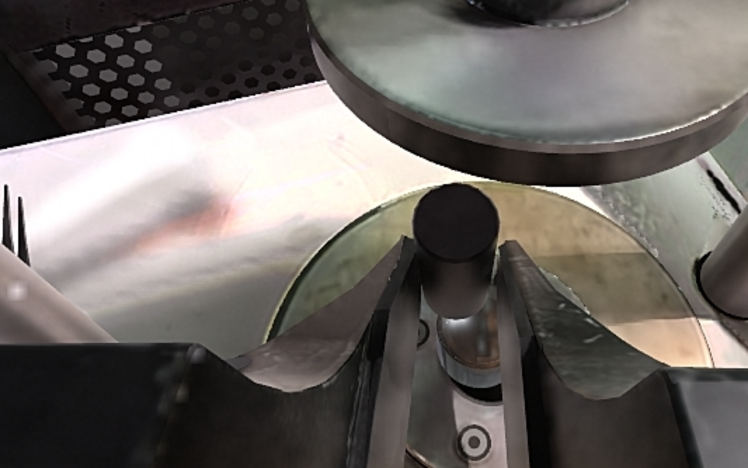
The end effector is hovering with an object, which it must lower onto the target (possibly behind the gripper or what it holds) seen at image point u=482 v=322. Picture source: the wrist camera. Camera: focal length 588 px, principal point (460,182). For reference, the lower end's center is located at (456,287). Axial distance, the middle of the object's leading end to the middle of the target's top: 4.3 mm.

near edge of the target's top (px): (479,367)
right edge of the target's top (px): (527,325)
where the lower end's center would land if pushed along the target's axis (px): (456,294)
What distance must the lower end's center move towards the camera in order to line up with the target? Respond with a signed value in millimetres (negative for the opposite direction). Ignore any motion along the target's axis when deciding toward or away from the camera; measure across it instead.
7.4
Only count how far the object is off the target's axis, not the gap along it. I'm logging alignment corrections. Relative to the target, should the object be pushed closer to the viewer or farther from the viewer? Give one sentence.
It should be pushed closer to the viewer.
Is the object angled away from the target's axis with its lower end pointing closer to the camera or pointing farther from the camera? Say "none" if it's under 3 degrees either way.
farther
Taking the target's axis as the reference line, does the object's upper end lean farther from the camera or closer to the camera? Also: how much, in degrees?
closer, 9.2 degrees
